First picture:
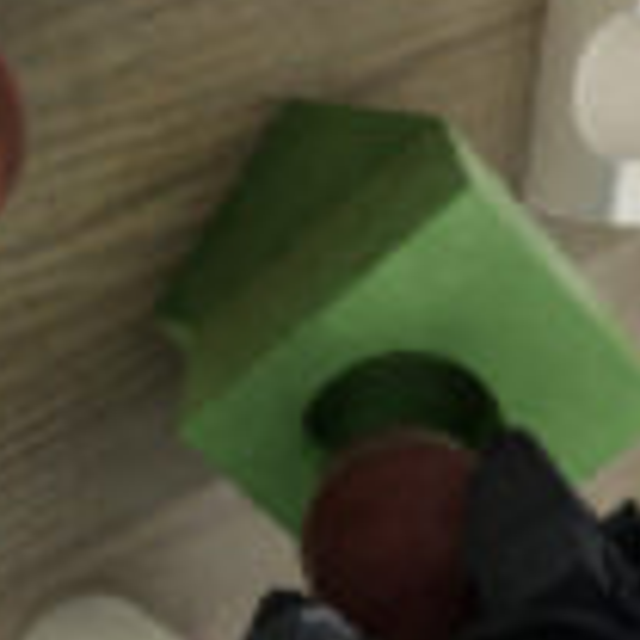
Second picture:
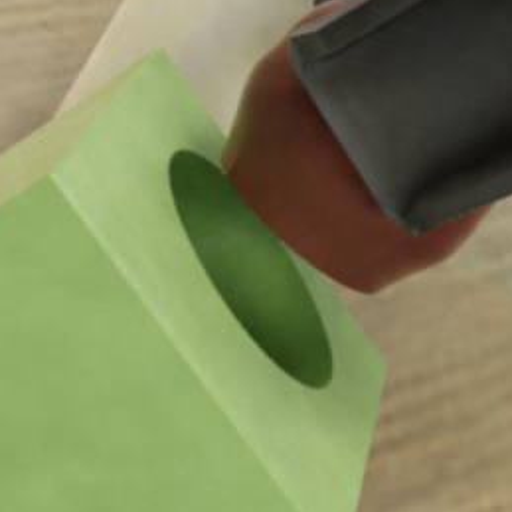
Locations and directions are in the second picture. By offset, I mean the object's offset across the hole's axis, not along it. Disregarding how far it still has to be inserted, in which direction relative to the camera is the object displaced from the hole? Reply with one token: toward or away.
away
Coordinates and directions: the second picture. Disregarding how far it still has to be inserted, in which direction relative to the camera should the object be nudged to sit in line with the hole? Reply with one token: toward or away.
toward
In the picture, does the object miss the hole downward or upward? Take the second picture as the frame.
It misses upward in the picture.
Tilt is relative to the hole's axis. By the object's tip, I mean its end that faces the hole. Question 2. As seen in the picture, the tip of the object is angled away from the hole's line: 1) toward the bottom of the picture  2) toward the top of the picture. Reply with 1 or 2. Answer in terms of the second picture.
1
